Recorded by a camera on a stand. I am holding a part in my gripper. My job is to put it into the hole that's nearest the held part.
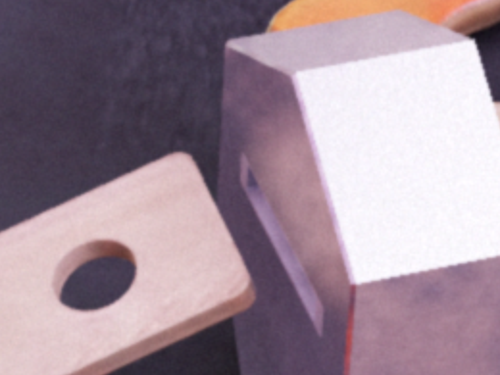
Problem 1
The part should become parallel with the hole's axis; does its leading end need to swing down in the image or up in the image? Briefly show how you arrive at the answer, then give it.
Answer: Leading end at (224, 223)
30 mm back along its center line: (35, 311)
If it were straight, that would be at (24, 262)
The difference has a component of 50.5 px down in the image
At about 6.98 px/mm, that's 50.5 / 6.98 = 7.2 mm
Its rear end leans asin(7.2 / 30) = 14° that way, so its leading end points up in the image
So: down

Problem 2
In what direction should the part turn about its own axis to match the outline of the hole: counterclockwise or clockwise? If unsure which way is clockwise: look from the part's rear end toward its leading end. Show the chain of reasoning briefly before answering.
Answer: Across its leading end, its midline runs from (191, 156) to (258, 292)
Matched to the hole, that would run from (193, 161) to (256, 287)
So it's rolled about 5° clockwise
So: counterclockwise

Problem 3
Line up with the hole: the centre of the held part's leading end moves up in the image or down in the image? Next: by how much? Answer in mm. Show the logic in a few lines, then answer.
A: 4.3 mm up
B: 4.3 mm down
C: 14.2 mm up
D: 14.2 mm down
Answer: Leading end at (224, 223), hole at (281, 243)
Gap along the axis ≈ 6.0 mm
Pushed straight in, it lands at (264, 215)
Its miss has a component of 30.1 px up in the image
Scale that way ≈ 6.92 px/mm
Offset = 30.1 / 6.92 = 4.3 mm
So: B

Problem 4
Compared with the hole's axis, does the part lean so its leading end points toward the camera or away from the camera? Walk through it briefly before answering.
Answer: If it were straight, the part would be seen about 75° from end-on
It's seen about 88° from end-on
Its rear end leans 88 - 75 = 13° away from the camera, so its leading end points toward the camera
So: toward

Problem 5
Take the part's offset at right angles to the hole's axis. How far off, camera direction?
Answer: 6.0 mm too far from the camera.

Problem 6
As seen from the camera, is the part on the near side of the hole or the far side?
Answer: far

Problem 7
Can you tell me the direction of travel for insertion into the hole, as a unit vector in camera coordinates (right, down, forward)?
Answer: [0.92, -0.18, 0.34]

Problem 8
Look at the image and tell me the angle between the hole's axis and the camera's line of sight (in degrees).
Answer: 74

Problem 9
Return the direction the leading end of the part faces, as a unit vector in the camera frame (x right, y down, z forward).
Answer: [0.90, -0.42, 0.10]
